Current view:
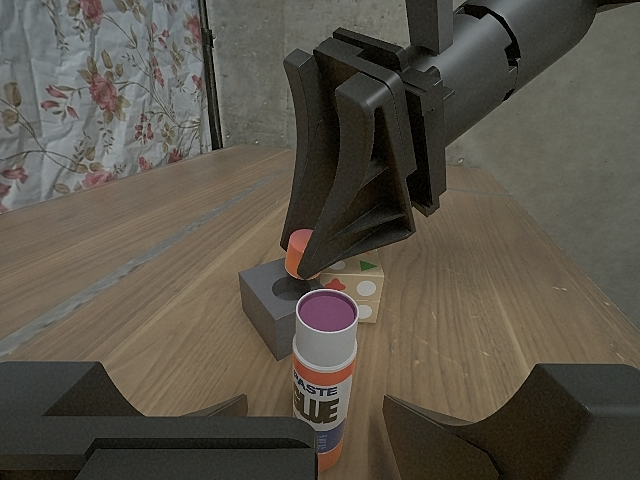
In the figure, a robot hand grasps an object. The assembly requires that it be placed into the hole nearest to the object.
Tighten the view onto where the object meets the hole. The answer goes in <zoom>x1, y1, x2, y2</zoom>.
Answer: <zoom>240, 230, 340, 330</zoom>
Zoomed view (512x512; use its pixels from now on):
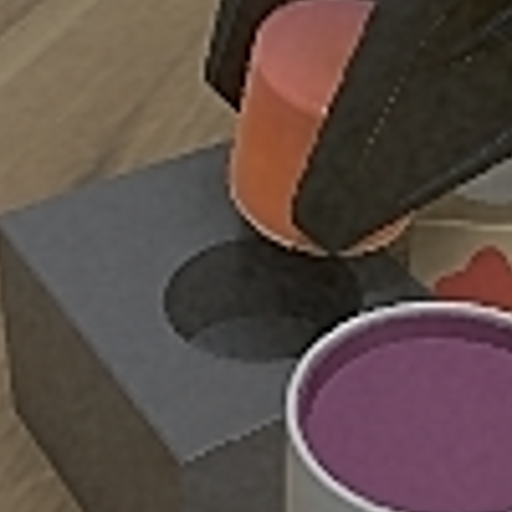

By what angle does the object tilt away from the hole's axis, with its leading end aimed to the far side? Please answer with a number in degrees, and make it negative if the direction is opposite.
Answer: 11

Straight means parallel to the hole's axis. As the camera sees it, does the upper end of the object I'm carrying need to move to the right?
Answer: No

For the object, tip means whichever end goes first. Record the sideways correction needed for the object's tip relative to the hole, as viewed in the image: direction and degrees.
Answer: Right, 9°

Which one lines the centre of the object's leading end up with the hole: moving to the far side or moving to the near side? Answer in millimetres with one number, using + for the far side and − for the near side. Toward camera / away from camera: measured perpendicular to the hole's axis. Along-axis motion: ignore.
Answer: -7.0

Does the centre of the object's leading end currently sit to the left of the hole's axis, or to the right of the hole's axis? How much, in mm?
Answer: right, 8.4 mm

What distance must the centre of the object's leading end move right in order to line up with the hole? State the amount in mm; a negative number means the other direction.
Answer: -8.4
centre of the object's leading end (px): (322, 185)
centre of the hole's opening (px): (263, 295)
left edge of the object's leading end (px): (228, 175)
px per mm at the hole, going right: 6.9
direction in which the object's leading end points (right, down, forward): [-0.21, 0.76, 0.61]
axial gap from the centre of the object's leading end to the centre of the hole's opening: 14.4 mm
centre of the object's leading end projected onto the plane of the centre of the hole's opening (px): (321, 265)
